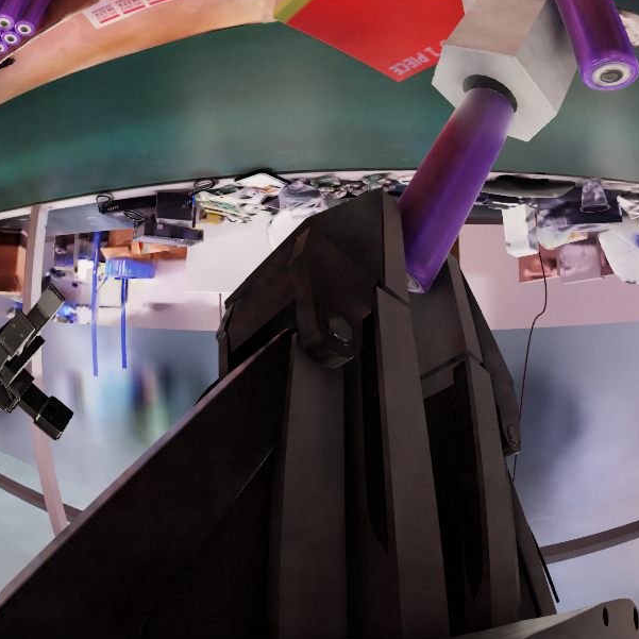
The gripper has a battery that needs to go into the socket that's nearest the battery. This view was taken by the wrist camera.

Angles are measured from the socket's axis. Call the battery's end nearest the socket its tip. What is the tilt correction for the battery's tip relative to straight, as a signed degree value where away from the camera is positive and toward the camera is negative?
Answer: -12°
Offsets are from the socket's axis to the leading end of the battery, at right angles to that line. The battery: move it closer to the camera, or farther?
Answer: Closer
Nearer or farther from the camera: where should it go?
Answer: nearer
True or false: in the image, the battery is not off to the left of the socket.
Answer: True
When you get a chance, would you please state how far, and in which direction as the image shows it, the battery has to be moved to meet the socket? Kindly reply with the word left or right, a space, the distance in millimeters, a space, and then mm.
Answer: left 1.7 mm
